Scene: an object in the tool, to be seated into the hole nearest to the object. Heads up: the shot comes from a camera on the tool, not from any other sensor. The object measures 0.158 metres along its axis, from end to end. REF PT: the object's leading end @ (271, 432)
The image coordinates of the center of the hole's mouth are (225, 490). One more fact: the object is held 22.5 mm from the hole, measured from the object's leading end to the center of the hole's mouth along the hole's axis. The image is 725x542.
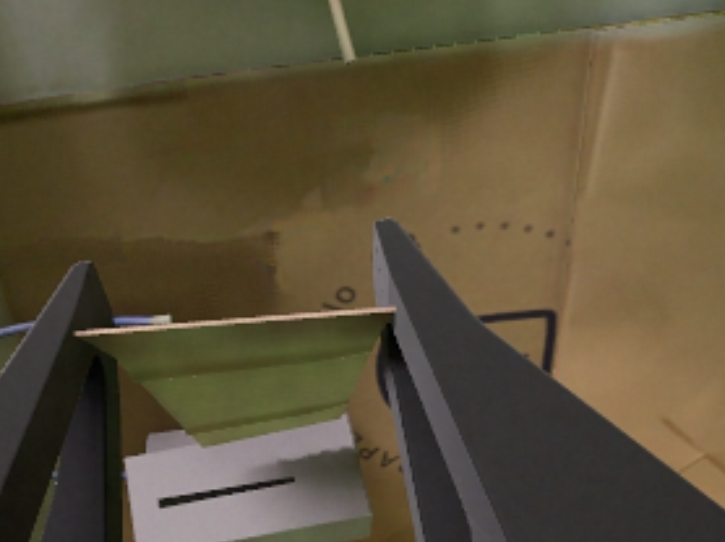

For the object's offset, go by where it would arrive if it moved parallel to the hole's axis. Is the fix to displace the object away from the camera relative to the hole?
No

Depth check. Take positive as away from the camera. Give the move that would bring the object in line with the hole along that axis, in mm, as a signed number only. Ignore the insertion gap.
-6.7

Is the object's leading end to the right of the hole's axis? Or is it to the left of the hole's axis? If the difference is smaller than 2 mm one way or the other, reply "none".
Right

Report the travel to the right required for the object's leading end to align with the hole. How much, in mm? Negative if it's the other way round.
-19.9

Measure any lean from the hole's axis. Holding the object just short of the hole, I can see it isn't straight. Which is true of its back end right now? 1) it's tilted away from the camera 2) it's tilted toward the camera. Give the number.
2

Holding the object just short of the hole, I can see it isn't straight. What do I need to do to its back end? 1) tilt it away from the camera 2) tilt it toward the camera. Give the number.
1

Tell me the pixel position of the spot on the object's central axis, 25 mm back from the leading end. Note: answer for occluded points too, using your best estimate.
(268, 423)

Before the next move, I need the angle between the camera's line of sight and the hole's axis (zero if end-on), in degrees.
19

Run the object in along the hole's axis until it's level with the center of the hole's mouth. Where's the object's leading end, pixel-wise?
(276, 456)
